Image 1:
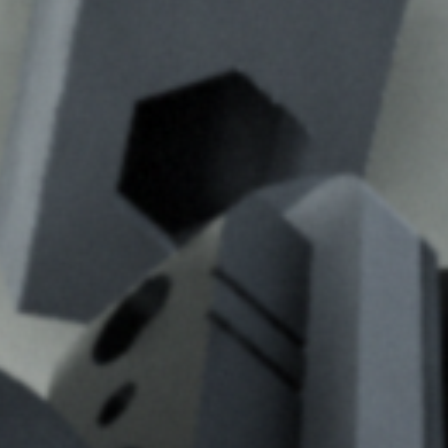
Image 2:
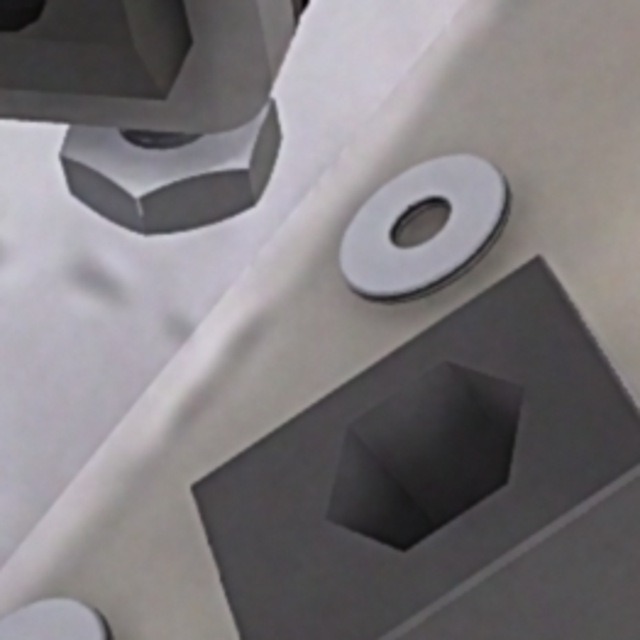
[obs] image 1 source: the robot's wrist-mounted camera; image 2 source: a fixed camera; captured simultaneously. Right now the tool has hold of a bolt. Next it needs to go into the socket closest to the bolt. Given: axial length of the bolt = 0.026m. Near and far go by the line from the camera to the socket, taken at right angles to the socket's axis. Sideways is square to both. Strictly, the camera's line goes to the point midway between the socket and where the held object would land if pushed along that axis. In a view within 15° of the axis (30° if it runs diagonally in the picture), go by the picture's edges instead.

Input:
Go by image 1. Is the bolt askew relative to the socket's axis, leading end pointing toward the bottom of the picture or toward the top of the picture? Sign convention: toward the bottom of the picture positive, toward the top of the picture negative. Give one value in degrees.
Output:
-20.0
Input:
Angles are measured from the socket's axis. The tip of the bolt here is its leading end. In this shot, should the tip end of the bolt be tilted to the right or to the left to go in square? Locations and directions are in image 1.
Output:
It should be tilted to the left.
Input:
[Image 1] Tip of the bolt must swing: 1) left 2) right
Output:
1
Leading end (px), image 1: (317, 249)
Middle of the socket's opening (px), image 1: (216, 172)
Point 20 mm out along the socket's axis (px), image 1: (264, 225)
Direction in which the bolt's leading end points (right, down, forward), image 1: [0.04, -0.62, 0.78]
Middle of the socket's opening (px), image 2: (425, 452)
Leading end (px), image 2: (179, 172)
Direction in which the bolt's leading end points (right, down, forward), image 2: [-0.02, 0.71, 0.71]
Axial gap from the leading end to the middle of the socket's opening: 28.7 mm
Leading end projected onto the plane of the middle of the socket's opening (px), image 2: (410, 442)
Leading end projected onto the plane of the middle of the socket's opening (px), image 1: (241, 168)
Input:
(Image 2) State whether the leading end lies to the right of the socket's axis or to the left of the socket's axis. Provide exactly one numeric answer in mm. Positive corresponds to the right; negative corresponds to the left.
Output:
-0.3
